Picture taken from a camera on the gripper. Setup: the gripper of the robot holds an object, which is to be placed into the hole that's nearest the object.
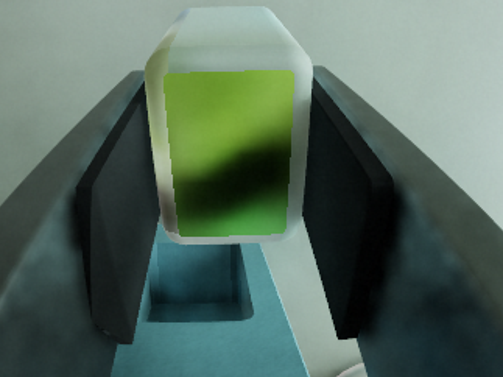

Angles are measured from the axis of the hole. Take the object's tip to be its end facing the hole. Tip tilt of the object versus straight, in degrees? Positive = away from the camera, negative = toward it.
+23°
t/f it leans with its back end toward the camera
true
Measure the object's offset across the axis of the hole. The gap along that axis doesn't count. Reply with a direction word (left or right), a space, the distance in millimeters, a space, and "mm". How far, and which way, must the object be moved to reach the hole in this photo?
left 13 mm
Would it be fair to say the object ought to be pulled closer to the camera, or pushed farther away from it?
pushed
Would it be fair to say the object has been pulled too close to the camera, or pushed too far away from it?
pulled
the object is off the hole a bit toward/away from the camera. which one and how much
toward, 5 mm
